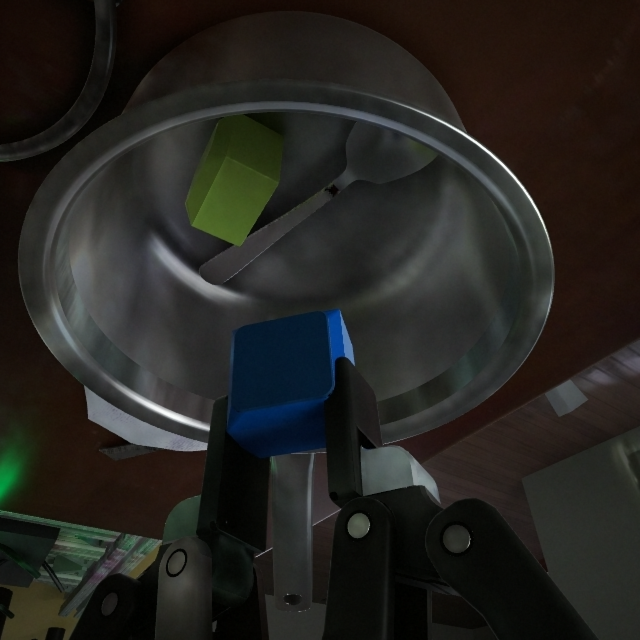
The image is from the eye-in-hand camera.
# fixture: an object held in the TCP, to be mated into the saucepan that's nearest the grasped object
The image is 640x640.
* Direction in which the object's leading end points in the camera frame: [-0.06, -0.79, 0.60]
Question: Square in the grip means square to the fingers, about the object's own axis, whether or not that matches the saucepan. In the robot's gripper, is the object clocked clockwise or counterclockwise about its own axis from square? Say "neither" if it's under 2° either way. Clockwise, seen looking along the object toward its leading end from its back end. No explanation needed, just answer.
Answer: Clockwise
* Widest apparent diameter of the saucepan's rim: 482 px
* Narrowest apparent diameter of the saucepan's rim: 334 px
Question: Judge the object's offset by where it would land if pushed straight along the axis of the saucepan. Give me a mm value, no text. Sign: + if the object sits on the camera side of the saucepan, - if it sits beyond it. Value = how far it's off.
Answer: 5.6
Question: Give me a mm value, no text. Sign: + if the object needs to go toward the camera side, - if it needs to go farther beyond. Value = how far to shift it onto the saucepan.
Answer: -5.6
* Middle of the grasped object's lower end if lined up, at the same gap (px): (291, 347)
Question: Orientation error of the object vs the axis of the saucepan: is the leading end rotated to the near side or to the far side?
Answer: Near side
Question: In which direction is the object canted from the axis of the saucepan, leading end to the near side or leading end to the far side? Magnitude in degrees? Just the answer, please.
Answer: 5° to the near side
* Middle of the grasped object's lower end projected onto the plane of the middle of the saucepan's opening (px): (293, 324)
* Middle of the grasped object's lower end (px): (293, 335)
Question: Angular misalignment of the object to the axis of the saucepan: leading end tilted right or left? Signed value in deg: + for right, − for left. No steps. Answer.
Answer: -3
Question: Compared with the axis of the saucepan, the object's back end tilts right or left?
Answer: Right
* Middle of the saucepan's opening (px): (292, 336)
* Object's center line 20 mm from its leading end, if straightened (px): (291, 391)
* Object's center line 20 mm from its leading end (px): (295, 395)
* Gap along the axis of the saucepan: 4.4 mm
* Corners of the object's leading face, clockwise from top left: (229, 325), (337, 303), (352, 344), (254, 363)
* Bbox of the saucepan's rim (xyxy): [46, 111, 528, 447]
